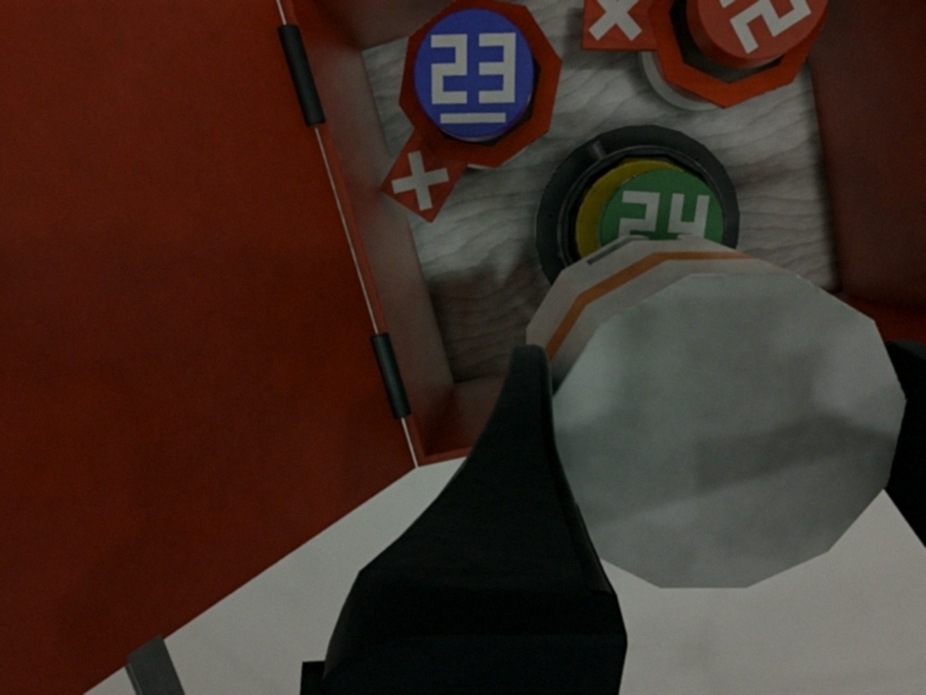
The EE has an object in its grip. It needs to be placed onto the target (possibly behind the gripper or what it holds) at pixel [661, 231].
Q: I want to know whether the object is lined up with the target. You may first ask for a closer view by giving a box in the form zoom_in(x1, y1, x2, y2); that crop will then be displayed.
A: zoom_in(320, 90, 890, 660)
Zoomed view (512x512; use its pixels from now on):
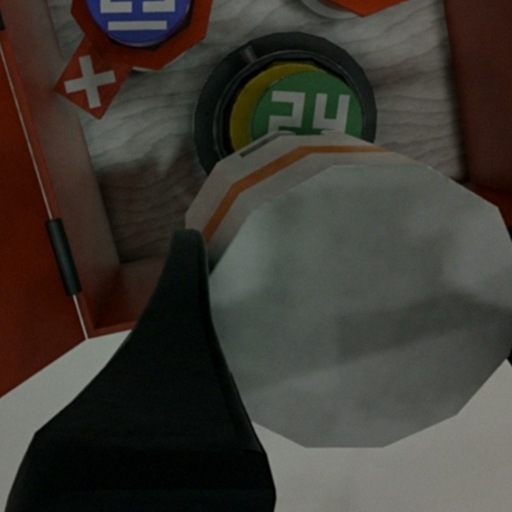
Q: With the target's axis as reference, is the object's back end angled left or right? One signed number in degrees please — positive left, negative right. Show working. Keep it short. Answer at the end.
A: Leading end at (294, 240)
30 mm back along its center line: (330, 282)
If it were straight, that would be at (321, 270)
The difference has a component of 10.2 px right
At about 4.47 px/mm, that's 10.2 / 4.47 = 2.3 mm
Its back end leans asin(2.3 / 30) = 4° that way, so its leading end points left
So: -4
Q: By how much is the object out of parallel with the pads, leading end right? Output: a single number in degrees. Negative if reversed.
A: 0
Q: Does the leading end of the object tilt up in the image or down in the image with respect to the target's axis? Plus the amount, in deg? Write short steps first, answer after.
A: Leading end at (294, 240)
30 mm back along its center line: (330, 282)
If it were straight, that would be at (321, 270)
The difference has a component of 12.4 px down in the image
At about 4.18 px/mm, that's 12.4 / 4.18 = 3.0 mm
Its back end leans asin(3.0 / 30) = 6° that way, so its leading end points up in the image
So: 6° up
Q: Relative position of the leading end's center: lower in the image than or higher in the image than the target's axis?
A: lower
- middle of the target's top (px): (306, 127)
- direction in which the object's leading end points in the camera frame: [0.02, -0.31, 0.95]
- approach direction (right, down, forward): [0.09, -0.21, 0.97]
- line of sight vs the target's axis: 12°
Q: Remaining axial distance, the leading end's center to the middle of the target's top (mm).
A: Unclear from nearly end-on: about 16 to 35 mm. A side view would settle it.
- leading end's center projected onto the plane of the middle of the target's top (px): (282, 226)
